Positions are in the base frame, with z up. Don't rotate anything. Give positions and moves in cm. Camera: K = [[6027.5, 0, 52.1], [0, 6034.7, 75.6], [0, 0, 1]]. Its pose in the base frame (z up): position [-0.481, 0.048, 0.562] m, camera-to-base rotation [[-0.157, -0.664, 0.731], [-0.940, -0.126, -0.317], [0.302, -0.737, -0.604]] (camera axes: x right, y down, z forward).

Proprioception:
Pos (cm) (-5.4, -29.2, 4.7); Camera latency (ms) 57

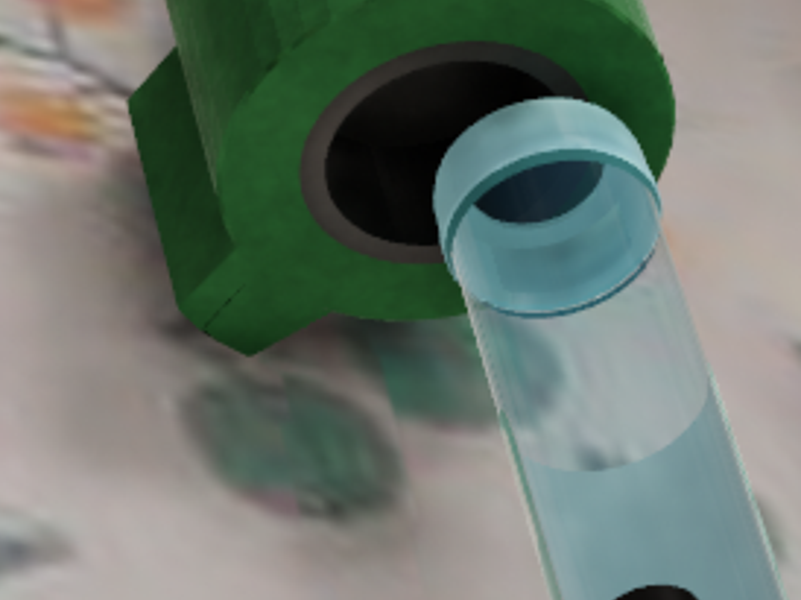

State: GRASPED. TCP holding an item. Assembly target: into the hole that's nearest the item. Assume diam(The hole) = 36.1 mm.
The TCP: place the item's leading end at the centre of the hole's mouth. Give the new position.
(-5.0, -28.0, 4.5)
